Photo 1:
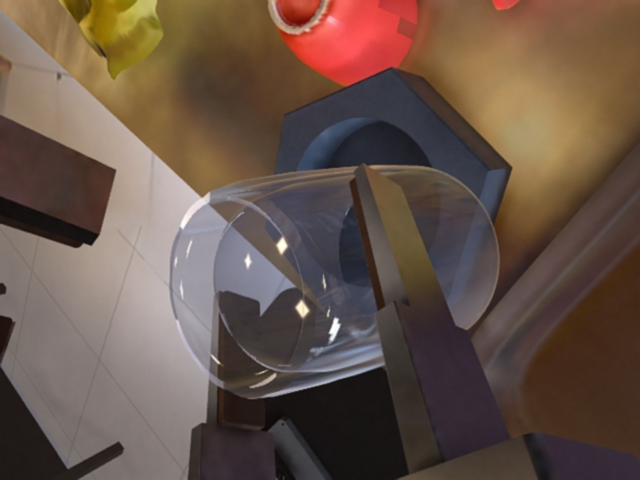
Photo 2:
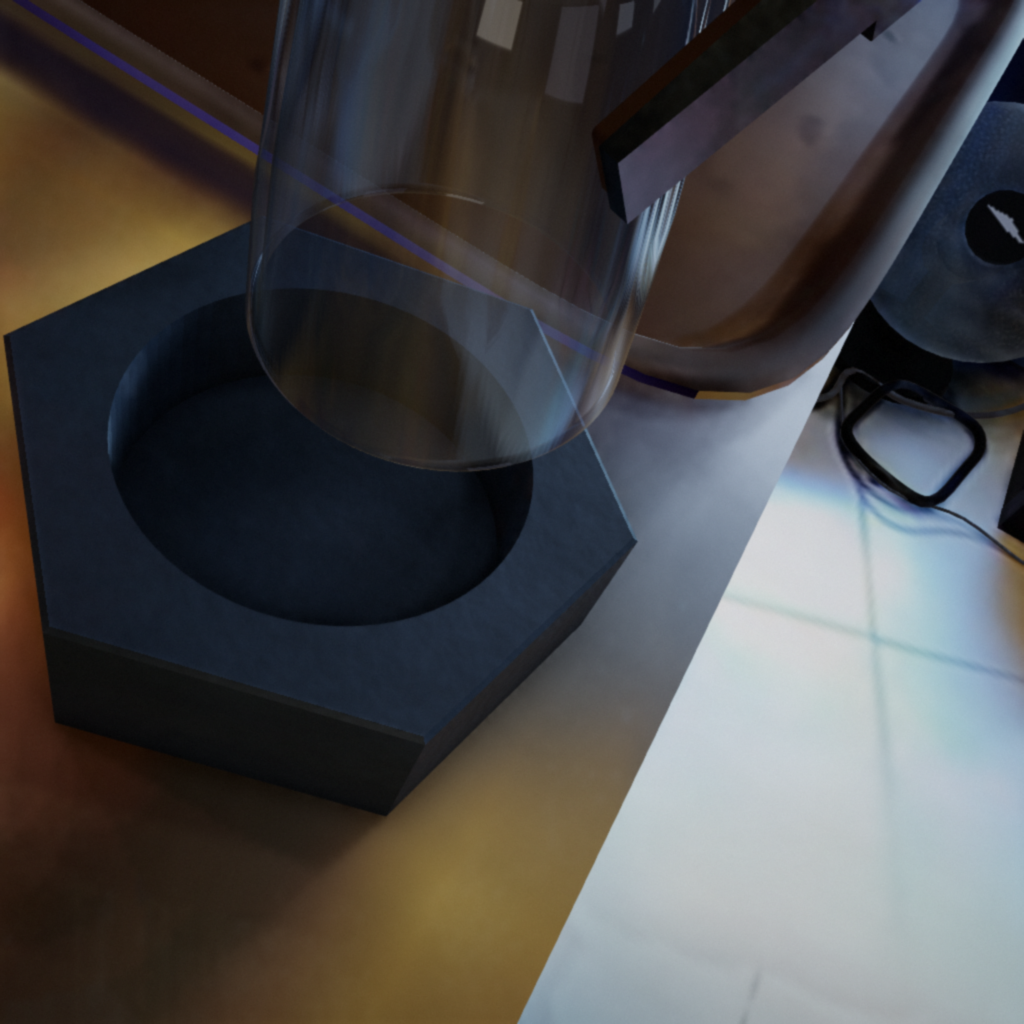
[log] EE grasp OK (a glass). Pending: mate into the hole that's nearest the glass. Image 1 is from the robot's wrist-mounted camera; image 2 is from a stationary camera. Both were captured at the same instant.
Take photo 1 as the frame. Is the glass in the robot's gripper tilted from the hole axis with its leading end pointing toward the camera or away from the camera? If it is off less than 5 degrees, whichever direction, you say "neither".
neither

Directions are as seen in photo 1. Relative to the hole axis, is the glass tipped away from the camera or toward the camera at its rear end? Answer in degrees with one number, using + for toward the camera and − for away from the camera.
-1

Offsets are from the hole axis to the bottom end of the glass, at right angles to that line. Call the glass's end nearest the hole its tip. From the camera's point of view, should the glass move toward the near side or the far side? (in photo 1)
Toward the far side.

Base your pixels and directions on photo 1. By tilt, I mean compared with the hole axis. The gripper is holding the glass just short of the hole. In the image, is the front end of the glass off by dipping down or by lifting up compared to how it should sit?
down

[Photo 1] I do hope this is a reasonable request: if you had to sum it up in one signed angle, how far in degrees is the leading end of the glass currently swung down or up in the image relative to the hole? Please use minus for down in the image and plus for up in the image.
-5°
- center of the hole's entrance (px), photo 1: [358, 204]
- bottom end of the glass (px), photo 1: [409, 255]
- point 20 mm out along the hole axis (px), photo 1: [336, 208]
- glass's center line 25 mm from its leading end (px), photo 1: [380, 261]
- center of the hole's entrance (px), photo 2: [332, 440]
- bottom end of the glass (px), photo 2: [439, 320]
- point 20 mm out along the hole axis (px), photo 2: [348, 370]
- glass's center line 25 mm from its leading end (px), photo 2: [457, 229]
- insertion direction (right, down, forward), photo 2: [-0.28, 0.56, 0.78]
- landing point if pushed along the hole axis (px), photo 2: [432, 342]
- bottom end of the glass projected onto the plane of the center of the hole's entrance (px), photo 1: [415, 253]

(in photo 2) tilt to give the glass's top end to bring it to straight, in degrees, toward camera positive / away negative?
-3°
